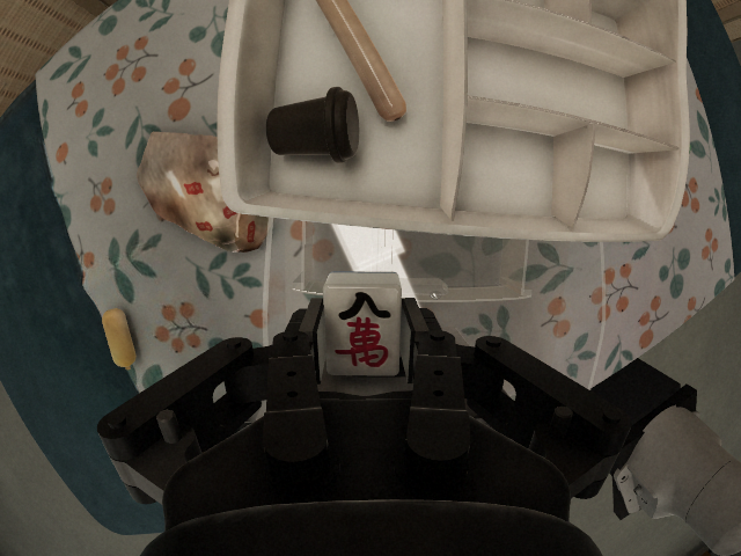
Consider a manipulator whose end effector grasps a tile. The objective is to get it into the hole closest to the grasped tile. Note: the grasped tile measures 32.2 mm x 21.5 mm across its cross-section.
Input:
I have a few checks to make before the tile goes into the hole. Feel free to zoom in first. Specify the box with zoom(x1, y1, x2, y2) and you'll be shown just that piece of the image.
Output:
zoom(240, 220, 470, 450)
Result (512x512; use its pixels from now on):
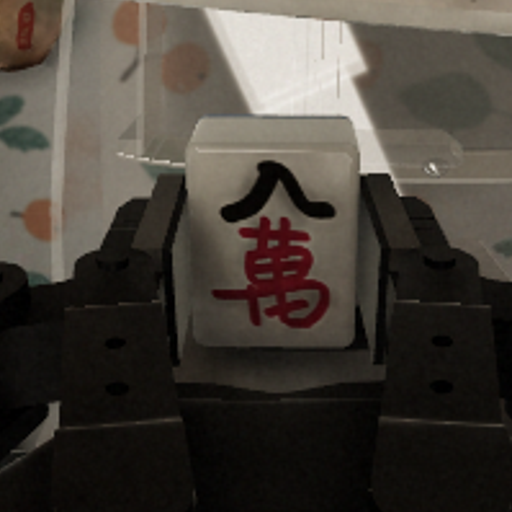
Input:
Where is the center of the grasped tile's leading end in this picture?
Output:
(275, 323)
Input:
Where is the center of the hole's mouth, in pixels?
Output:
(328, 326)
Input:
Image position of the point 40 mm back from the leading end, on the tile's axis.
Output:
(273, 142)
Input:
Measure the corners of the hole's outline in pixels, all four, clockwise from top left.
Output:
(249, 303), (398, 304), (416, 349), (246, 349)
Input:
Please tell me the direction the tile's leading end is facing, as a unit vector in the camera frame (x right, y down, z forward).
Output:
[0.00, 0.96, 0.28]
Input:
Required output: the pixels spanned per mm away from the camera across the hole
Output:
1.9
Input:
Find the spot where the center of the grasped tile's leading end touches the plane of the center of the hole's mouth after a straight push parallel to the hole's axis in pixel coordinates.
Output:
(275, 334)
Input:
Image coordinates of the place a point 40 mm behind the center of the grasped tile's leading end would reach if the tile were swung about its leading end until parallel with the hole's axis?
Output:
(278, 137)
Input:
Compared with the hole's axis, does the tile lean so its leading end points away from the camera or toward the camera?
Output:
Away
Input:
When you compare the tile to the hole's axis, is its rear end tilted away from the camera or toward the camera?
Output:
Toward
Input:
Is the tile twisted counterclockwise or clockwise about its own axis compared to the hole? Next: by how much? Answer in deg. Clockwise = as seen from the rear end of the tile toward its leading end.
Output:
Clockwise, 2°
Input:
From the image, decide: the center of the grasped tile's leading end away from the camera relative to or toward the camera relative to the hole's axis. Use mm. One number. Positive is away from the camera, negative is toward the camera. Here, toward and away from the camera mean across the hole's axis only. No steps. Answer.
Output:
-5.4
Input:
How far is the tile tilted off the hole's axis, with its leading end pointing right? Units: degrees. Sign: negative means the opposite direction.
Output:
+1
